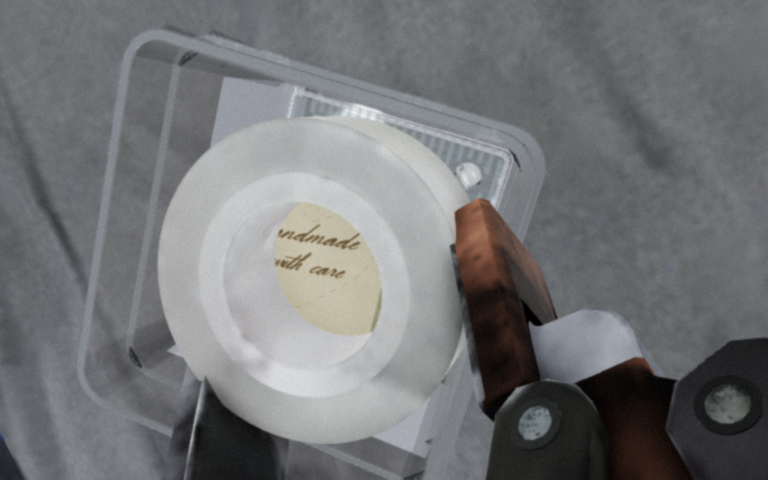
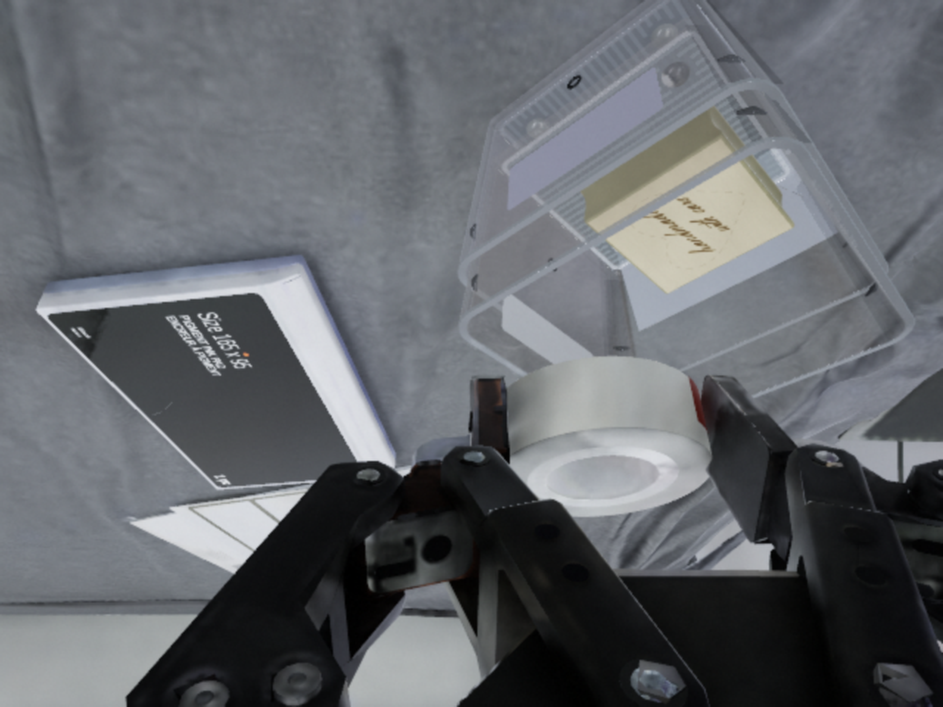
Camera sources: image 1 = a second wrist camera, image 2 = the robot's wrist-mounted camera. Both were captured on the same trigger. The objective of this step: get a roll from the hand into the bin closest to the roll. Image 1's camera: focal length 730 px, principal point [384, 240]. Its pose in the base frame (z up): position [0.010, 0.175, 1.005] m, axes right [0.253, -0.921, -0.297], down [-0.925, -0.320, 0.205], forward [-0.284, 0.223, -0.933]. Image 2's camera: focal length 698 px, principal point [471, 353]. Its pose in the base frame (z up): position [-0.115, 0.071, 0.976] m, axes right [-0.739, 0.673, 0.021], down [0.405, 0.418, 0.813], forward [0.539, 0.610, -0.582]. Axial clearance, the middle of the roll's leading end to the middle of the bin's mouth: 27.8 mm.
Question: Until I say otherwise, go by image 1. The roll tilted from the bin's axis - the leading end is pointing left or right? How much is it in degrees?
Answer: 1° right
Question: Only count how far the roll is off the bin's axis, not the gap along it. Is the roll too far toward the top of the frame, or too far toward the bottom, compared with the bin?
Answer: Too far toward the top
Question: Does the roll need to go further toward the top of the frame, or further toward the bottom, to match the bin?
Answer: Further toward the bottom
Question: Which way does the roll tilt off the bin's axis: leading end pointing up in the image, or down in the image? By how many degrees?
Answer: 2° down
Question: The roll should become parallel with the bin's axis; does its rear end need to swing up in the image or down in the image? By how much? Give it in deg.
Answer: 2° down
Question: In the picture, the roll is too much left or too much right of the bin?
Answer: Too much right
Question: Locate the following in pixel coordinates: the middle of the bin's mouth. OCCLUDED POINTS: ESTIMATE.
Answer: [274, 287]
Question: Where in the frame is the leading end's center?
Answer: [342, 263]
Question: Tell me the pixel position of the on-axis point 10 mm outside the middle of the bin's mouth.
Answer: [255, 299]
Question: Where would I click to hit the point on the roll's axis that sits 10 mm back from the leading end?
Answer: [321, 275]
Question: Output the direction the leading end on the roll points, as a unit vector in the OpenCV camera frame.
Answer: [0.31, -0.17, 0.94]
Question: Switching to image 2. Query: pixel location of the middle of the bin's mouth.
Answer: [687, 330]
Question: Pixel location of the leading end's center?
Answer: [593, 410]
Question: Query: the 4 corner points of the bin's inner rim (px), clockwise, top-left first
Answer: [454, 327], [783, 135], [913, 332], [633, 441]
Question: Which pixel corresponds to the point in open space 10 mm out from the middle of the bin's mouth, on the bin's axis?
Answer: [695, 358]
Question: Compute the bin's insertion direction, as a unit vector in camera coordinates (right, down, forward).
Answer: [-0.02, -0.81, 0.58]
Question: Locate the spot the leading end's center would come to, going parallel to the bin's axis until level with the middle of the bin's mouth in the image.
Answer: [581, 326]
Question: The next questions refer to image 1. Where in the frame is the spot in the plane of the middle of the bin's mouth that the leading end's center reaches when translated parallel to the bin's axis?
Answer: [387, 233]
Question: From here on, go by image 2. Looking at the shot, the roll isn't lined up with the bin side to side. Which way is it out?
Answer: Left
